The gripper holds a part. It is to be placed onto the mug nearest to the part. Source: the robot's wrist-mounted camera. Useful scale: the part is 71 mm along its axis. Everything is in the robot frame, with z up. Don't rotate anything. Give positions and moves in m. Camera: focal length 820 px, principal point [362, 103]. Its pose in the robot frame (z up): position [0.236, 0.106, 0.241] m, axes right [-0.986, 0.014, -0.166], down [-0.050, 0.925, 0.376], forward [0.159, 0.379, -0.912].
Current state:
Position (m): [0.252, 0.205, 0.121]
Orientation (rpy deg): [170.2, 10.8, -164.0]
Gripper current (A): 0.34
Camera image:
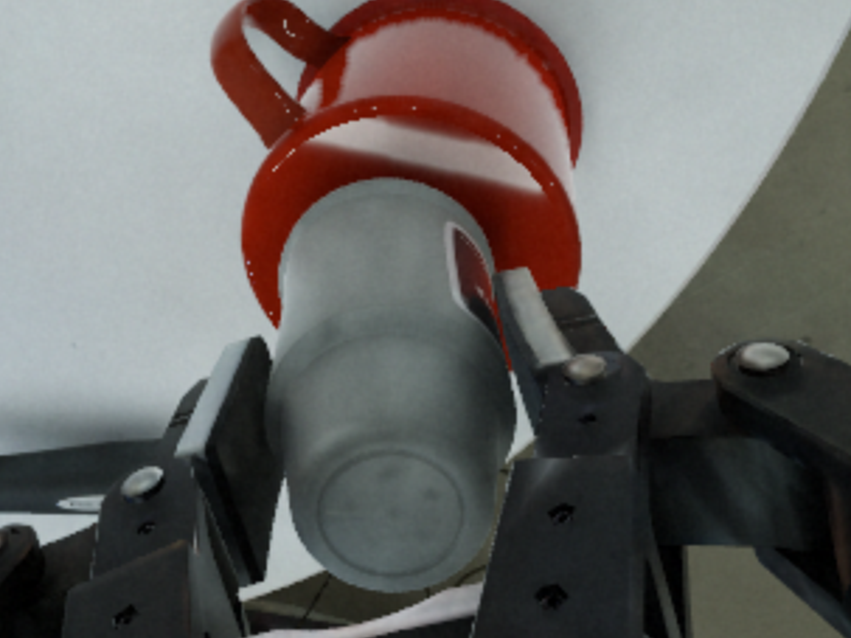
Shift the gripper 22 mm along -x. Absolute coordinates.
[0.230, 0.205, 0.121]
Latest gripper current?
0.34 A
